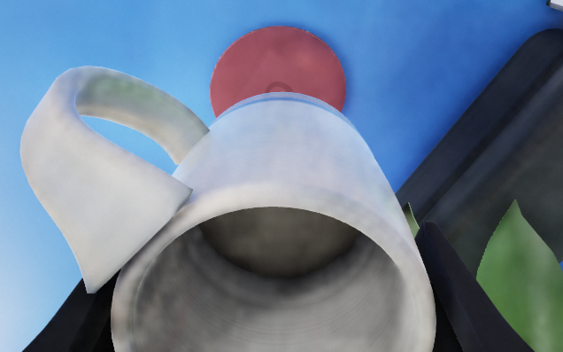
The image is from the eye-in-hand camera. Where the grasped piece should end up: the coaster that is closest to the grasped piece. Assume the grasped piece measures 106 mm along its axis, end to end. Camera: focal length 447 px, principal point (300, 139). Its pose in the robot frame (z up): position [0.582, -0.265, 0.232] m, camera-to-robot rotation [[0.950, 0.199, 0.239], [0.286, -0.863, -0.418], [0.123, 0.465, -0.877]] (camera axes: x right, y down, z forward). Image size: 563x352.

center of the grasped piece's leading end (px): (282, 181)
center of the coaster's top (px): (279, 94)
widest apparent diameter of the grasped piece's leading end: 181 px
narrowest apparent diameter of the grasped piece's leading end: 170 px
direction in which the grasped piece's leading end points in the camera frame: [-0.04, -0.26, 0.97]
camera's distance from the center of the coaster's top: 28.9 cm
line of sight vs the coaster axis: 23°
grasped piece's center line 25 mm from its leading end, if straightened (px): (287, 216)
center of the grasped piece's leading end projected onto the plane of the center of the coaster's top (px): (268, 95)
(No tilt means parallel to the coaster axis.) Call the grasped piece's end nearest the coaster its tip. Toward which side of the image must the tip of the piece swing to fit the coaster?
Left
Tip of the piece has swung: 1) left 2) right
2
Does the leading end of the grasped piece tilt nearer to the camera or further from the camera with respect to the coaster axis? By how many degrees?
14° further
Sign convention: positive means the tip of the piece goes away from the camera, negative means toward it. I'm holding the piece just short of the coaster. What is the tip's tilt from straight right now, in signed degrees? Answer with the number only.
14
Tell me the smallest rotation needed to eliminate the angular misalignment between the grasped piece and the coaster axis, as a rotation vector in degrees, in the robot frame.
[11, 8, 0]
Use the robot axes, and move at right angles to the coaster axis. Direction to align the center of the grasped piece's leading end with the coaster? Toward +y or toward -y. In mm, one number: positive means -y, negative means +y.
-2.0
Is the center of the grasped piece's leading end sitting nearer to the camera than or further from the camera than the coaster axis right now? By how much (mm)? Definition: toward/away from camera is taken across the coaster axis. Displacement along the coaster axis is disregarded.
1.0 mm nearer
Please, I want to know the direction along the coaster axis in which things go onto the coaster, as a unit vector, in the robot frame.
[0.00, 0.00, -1.00]
